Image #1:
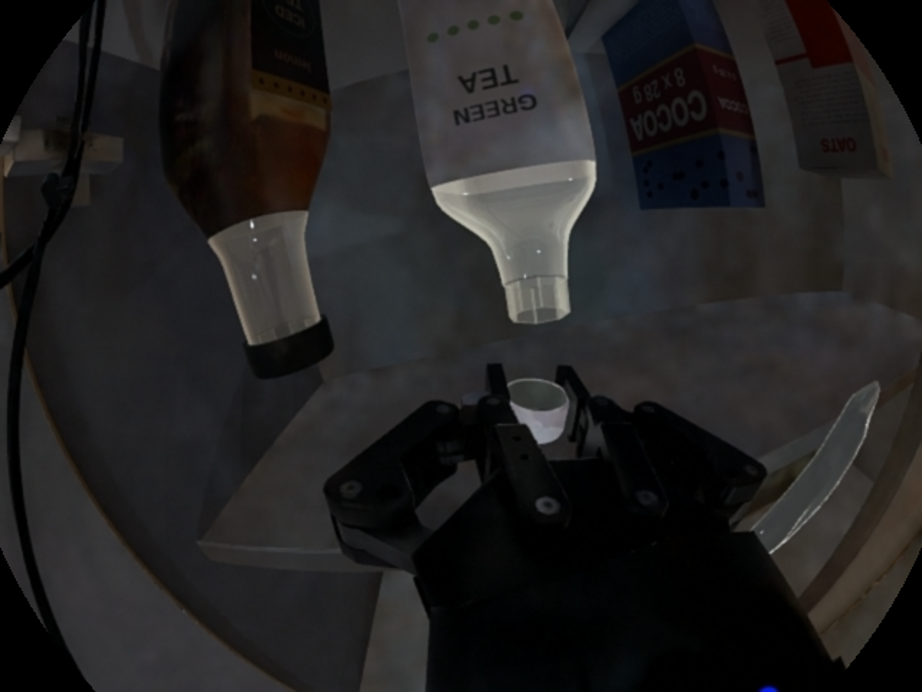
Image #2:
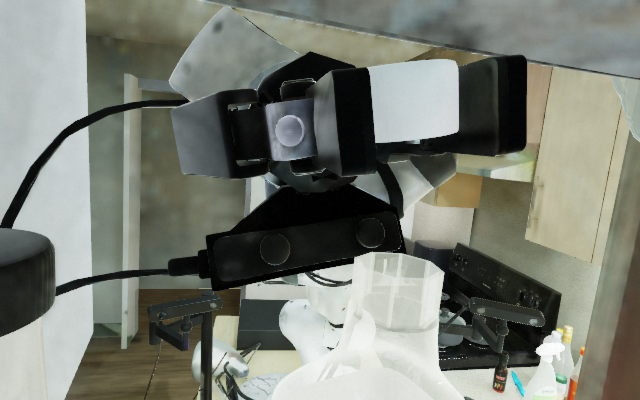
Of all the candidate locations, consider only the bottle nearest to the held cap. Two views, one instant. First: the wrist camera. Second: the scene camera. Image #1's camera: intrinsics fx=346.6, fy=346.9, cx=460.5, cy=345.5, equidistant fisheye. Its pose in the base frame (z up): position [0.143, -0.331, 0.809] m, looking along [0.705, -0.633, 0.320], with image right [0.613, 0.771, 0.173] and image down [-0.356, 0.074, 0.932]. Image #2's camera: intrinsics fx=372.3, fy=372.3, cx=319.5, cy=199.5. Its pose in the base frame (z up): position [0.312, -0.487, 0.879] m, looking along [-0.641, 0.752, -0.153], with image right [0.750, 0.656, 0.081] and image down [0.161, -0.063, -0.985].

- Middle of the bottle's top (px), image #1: (539, 314)
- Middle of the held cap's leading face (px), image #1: (536, 394)
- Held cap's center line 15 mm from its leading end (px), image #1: (532, 422)
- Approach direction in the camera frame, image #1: [-0.17, -0.93, -0.32]
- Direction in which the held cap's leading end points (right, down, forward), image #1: [0.03, -0.93, -0.38]
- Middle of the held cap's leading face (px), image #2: (397, 135)
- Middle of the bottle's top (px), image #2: (398, 264)
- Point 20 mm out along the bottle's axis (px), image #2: (406, 195)
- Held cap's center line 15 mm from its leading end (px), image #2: (394, 76)
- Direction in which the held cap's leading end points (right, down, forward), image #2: [0.11, 0.96, 0.24]
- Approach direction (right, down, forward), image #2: [-0.08, 0.98, 0.15]
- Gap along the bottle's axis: 36 mm
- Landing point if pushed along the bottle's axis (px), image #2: (383, 265)
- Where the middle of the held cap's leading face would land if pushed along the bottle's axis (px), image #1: (527, 315)

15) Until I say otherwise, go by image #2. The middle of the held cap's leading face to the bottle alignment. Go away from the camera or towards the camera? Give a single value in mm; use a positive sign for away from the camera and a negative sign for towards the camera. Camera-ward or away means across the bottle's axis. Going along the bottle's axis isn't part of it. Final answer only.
3

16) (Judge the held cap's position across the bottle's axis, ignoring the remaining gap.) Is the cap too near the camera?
Yes

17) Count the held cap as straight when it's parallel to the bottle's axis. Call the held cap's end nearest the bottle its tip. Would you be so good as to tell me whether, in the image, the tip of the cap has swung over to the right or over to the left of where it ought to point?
It has swung 9° over to the right.

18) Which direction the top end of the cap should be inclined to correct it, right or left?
It should be inclined to the right.

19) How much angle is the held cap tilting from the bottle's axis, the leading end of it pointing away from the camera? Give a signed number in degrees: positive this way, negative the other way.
8

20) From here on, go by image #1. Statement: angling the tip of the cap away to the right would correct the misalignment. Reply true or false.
false
